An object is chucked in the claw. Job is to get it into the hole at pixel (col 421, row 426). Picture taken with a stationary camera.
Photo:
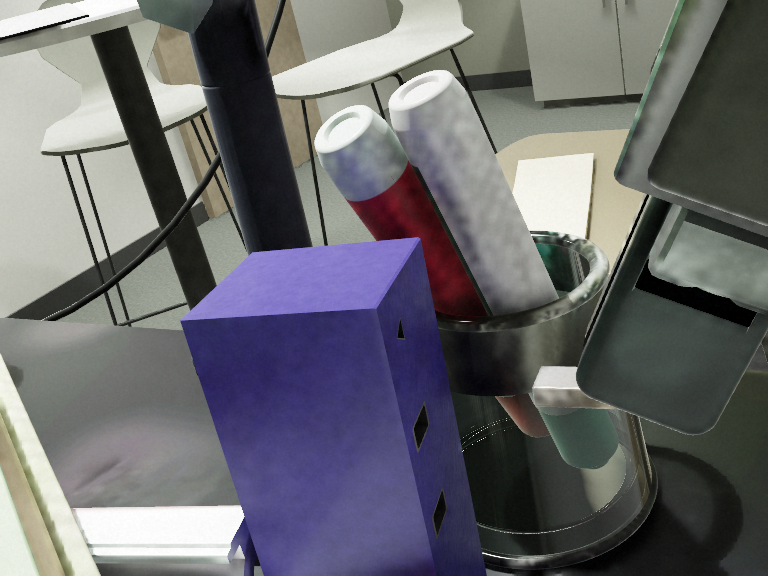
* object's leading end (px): (537, 385)
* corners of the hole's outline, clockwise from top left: (424, 403), (428, 424), (418, 449), (413, 428)
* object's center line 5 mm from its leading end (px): (566, 386)
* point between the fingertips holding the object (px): (635, 383)
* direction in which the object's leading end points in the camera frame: [-0.92, 0.02, 0.40]
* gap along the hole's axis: 23 mm
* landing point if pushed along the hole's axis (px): (409, 389)
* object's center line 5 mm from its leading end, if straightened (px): (566, 385)

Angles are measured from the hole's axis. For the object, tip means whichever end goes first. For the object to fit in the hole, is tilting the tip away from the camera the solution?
No

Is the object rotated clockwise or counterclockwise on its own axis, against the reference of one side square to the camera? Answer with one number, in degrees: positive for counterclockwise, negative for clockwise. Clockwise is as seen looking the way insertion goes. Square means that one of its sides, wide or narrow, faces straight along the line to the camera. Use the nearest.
+32

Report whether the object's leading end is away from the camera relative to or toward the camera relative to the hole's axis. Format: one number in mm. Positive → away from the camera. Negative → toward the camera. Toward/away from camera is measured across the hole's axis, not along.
-6
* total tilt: 5 degrees
